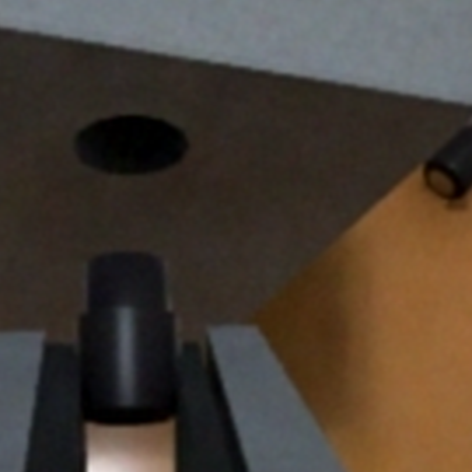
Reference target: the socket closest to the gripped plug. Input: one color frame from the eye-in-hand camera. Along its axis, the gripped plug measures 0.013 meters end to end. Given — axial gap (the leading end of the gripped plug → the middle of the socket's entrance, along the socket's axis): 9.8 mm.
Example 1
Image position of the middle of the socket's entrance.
(130, 147)
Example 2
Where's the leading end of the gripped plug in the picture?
(125, 264)
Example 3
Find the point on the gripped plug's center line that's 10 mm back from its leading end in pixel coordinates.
(128, 389)
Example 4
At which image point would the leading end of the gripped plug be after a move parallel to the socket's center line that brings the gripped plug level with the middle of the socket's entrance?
(124, 150)
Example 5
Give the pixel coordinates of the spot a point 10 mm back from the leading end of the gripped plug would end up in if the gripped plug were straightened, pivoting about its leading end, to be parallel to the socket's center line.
(127, 386)
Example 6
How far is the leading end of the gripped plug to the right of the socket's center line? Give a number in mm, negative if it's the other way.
-0.5
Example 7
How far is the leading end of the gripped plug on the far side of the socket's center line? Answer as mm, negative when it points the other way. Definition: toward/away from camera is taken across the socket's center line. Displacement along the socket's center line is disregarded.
0.5
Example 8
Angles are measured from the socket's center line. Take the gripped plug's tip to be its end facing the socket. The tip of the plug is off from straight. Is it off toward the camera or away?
toward
